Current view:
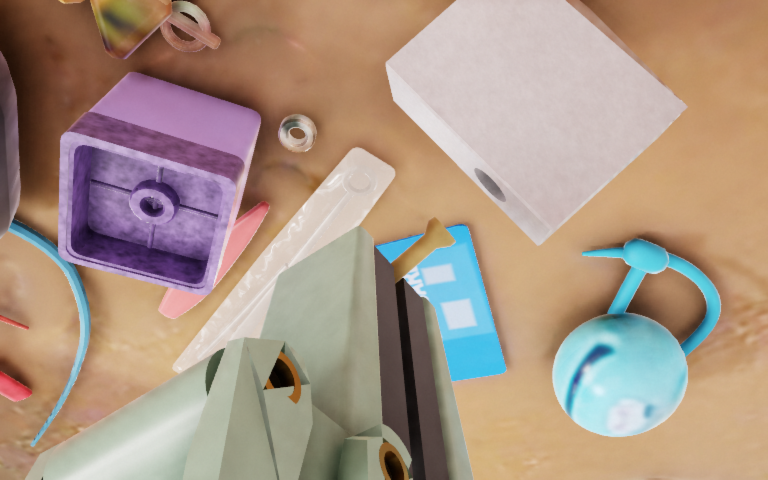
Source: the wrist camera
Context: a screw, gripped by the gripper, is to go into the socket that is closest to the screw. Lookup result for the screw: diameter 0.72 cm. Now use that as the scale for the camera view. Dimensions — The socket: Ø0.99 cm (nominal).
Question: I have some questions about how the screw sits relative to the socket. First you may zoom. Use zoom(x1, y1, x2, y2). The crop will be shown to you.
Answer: zoom(340, 130, 540, 330)
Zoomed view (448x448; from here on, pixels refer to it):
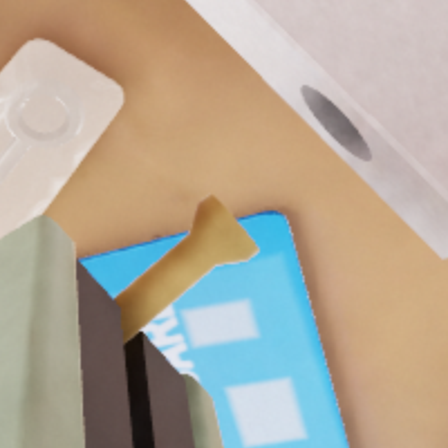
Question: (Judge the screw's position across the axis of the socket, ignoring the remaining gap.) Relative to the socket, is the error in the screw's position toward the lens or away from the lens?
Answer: Toward the lens
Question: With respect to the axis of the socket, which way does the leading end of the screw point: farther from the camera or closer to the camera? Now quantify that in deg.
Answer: Closer, 3°
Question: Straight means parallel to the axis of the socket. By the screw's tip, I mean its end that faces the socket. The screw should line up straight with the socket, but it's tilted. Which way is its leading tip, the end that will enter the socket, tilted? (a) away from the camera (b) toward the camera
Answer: b
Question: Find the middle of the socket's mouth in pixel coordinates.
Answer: (335,123)
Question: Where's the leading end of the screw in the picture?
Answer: (234,222)
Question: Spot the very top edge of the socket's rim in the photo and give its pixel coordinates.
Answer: (301,86)
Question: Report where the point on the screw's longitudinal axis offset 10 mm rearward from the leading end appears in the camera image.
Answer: (154,291)
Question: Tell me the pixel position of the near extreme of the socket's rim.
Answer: (345,115)
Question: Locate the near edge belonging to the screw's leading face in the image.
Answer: (236,220)
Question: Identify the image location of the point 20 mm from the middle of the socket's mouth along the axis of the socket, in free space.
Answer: (183,260)
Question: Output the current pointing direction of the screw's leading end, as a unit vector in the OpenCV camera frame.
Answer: [0.76, -0.65, -0.02]
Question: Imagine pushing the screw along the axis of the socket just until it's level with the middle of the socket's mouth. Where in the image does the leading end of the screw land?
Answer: (346,121)
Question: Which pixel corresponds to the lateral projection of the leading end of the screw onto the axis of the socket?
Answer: (227,221)
